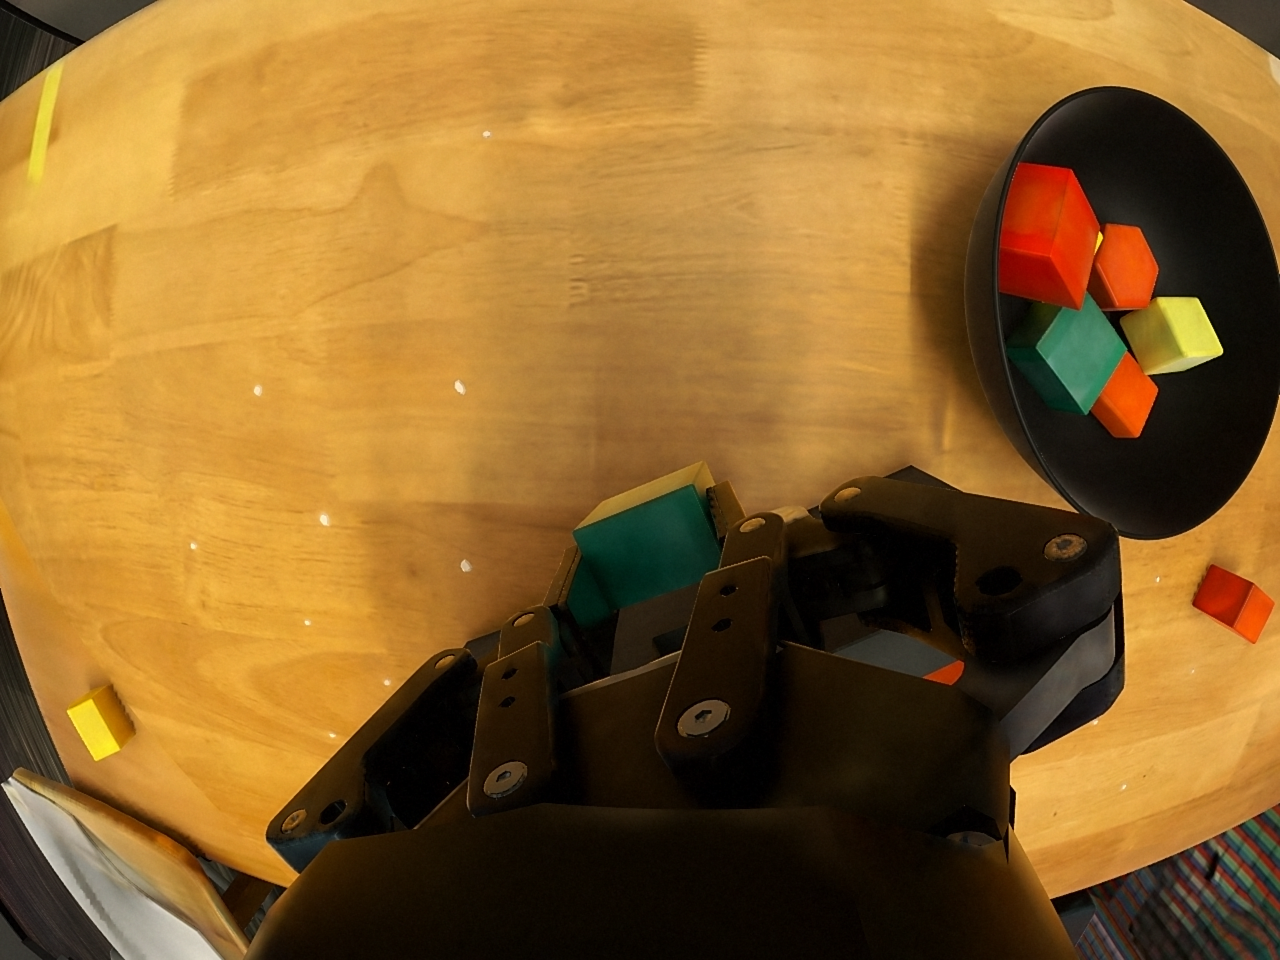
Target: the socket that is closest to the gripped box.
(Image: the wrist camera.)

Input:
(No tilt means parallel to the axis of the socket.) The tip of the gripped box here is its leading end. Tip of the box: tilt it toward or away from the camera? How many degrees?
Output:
Away, 3°
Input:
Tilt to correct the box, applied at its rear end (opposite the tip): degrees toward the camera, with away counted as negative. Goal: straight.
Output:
3°
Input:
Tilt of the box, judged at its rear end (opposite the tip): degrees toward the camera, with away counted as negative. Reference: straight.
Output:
-3°
